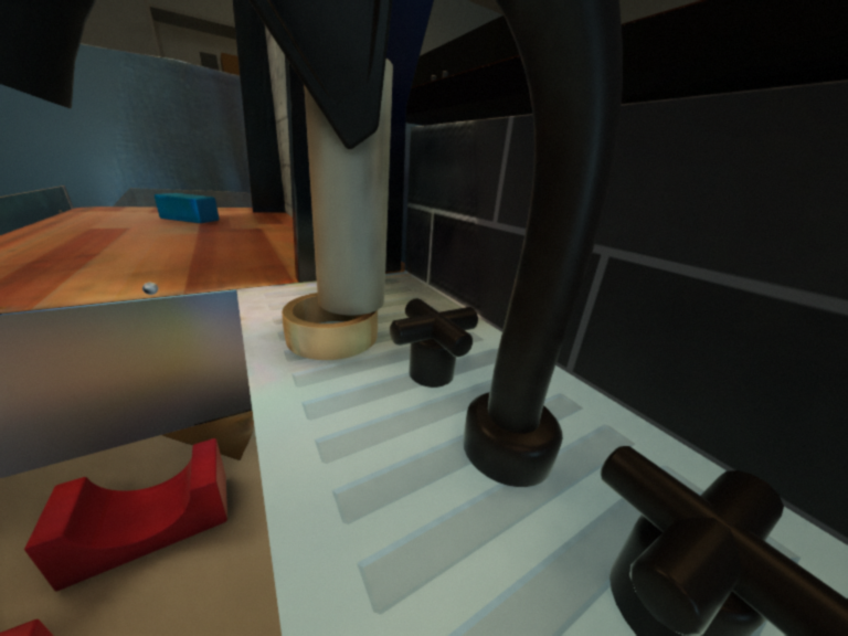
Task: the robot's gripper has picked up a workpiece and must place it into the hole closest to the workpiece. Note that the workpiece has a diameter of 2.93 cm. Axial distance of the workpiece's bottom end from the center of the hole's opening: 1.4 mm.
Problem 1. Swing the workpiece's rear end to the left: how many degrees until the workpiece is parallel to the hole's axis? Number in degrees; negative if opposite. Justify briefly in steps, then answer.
Leading end at (351, 301)
50 mm back along its center line: (350, 183)
If it were straight, that would be at (348, 182)
The difference has a component of 2.2 px to the right
At about 2.65 px/mm, that's 2.2 / 2.65 = 0.8 mm
Its rear end leans asin(0.8 / 50) = 1° that way, so its leading end points to the left
So: 1
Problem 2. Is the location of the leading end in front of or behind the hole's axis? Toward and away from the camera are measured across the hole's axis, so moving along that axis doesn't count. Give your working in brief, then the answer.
Leading end at (351, 301), hole at (331, 307)
Gap along the axis ≈ 1.4 mm
Pushed straight in, it lands at (352, 304)
Its miss has a component of 1.8 px away from the viewer
Scale that way ≈ 0.87 px/mm
Offset = 1.8 / 0.87 = 2.1 mm
So: behind
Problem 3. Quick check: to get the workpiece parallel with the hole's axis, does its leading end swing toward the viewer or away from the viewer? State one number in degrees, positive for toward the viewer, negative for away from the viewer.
1
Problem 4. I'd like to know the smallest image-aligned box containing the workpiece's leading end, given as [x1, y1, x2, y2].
[318, 289, 384, 315]
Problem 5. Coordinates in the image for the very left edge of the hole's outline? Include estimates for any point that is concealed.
(292, 308)
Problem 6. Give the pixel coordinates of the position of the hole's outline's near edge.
(330, 323)
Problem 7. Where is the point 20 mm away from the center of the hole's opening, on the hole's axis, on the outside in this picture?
(328, 263)
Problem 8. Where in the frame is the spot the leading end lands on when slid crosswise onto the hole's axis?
(331, 304)
